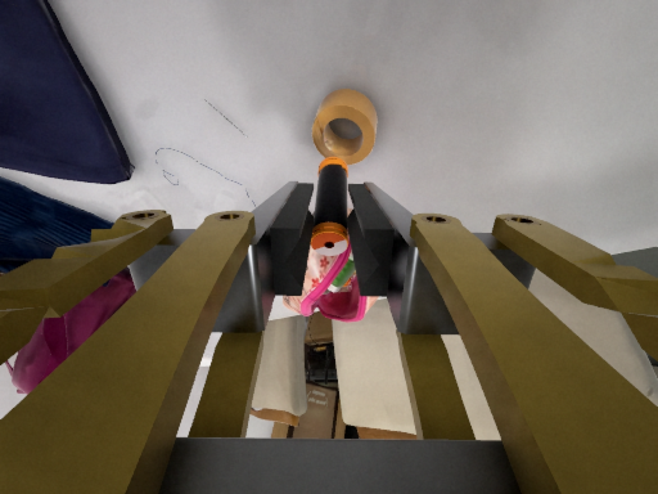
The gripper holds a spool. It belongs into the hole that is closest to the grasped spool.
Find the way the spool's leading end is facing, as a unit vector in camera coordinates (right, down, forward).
[0.04, -0.78, 0.63]
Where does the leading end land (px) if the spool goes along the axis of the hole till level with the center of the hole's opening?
[341, 134]
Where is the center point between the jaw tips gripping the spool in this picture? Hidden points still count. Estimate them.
[330, 204]
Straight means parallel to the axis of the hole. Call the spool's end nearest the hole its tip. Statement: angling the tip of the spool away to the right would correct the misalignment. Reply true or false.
true
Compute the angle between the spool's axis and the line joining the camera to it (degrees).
35
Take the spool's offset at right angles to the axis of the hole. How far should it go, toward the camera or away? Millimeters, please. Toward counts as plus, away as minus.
-2.8 mm
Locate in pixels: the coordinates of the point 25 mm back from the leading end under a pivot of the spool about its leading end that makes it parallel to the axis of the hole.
[325, 199]
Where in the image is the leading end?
[333, 169]
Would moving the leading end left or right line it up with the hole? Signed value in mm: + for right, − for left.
1.4
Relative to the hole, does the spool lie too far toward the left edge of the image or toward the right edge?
It lies too far toward the left edge.
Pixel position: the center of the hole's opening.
[343, 138]
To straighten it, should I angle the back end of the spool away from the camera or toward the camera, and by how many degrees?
Away from the camera, 6 degrees
